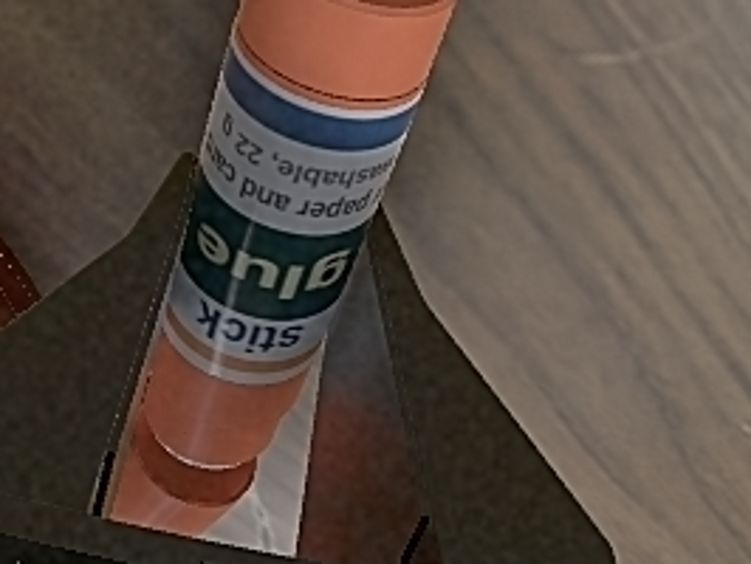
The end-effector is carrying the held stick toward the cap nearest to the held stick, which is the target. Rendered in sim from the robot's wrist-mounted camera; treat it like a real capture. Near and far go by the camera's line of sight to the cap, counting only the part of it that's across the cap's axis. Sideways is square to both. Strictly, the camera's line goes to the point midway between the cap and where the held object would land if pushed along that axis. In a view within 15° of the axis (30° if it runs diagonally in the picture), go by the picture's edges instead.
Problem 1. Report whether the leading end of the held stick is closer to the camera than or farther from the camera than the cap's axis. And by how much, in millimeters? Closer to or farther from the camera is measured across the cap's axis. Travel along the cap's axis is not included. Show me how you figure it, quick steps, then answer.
Leading end at (206, 422), cap at (194, 444)
Gap along the axis ≈ 9.2 mm
Pushed straight in, it lands at (184, 447)
Its miss has a component of 9.1 px closer to the camera
Scale that way ≈ 4.24 px/mm
Offset = 9.1 / 4.24 = 2.1 mm
=> 2.1 mm closer
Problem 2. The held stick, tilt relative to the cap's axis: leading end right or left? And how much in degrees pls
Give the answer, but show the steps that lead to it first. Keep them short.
Leading end at (206, 422)
50 mm back along its center line: (276, 216)
If it were straight, that would be at (359, 254)
The difference has a component of 86.1 px left
At about 6.87 px/mm, that's 86.1 / 6.87 = 12.5 mm
Its back end leans asin(12.5 / 50) = 14° that way, so its leading end points right
=> 14° right
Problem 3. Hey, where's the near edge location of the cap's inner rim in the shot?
(158, 482)
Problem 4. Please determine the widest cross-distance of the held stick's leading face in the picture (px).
120
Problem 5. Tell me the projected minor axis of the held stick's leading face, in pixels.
92
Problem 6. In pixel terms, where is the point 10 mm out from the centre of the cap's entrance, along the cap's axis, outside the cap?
(219, 417)
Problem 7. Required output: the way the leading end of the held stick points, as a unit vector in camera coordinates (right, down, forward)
[-0.21, 0.76, 0.62]
